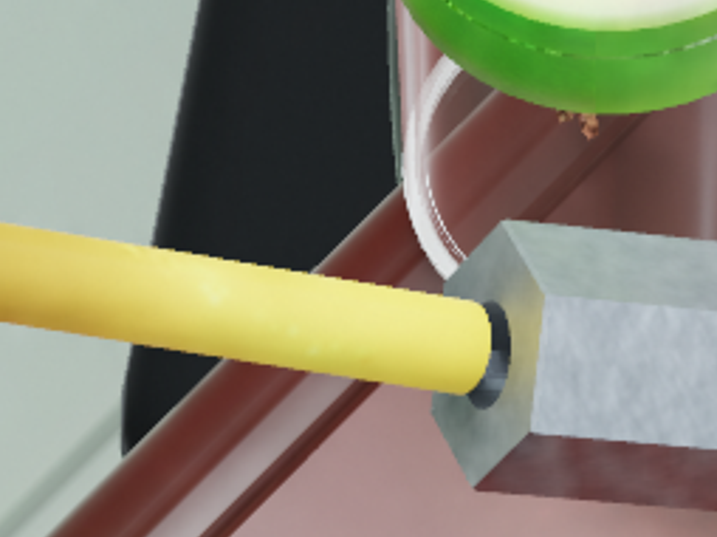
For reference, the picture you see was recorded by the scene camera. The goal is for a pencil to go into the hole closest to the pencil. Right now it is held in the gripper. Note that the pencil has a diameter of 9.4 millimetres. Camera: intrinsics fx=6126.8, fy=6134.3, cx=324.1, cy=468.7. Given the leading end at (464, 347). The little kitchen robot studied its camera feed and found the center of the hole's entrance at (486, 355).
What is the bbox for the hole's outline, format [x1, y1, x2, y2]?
[462, 301, 511, 409]
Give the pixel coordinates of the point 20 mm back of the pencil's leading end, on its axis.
(296, 320)
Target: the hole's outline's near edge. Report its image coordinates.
(510, 357)
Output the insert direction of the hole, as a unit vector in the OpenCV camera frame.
[0.91, 0.08, 0.41]
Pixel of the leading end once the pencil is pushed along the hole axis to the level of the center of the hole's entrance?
(487, 350)
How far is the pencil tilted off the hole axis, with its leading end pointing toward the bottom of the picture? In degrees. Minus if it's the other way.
3.2
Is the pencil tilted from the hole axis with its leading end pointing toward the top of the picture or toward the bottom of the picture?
Down
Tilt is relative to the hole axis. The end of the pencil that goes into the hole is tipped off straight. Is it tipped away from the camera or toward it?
away
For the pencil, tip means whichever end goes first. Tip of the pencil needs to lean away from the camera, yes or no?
No
